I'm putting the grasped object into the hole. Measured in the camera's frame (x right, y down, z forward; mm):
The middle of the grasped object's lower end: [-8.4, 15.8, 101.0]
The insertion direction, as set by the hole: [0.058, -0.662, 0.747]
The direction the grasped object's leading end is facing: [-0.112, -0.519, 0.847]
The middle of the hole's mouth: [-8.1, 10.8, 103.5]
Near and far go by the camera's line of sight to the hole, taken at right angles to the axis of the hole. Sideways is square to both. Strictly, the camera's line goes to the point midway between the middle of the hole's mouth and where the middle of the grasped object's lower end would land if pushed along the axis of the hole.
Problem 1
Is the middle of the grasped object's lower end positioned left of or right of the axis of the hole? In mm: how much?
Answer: right, 0.4 mm
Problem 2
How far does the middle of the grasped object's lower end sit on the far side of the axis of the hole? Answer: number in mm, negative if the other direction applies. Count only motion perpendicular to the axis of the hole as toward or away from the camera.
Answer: 2.0
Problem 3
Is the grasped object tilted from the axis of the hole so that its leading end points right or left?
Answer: left
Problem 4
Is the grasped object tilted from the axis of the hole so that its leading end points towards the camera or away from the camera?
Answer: away
